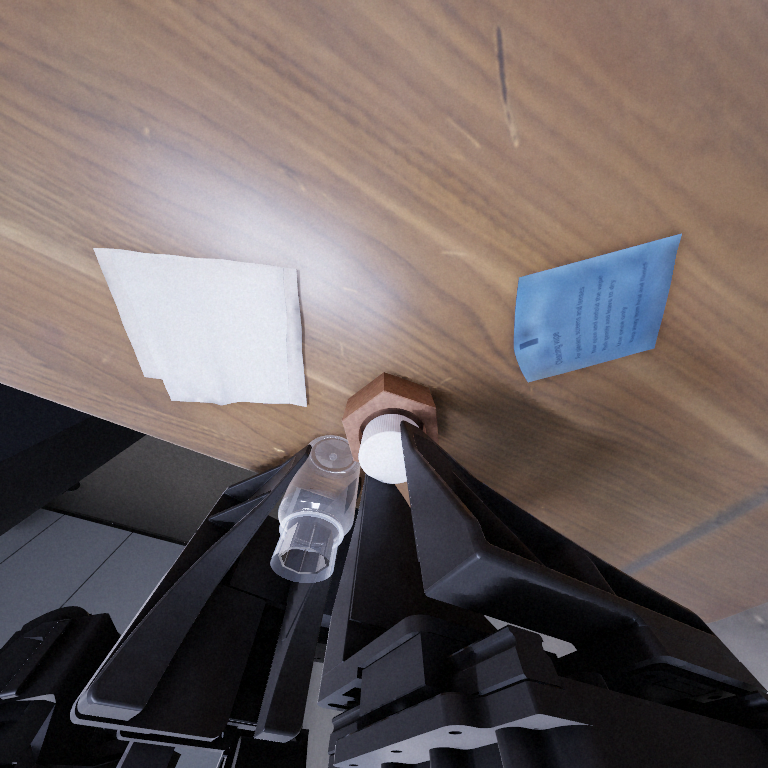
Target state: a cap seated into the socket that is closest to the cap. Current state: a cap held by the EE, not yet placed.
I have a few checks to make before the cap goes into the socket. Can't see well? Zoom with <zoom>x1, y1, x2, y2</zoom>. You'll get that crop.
<zoom>330, 370, 450, 490</zoom>
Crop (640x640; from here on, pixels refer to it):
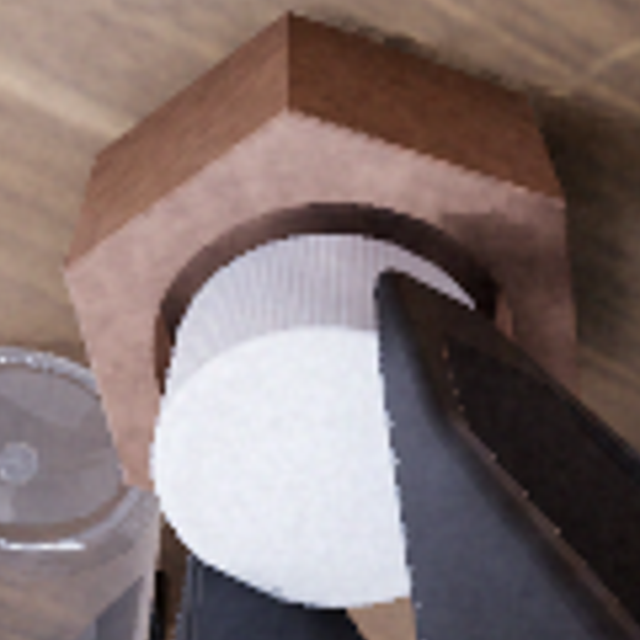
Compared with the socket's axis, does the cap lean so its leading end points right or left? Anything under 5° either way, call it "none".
none
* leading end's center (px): (333, 369)
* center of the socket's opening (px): (332, 355)
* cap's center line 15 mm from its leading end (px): (329, 458)
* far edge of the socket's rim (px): (338, 489)
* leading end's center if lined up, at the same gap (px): (332, 369)
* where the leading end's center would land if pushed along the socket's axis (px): (332, 355)
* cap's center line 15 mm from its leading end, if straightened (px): (337, 463)
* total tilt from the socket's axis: 4°
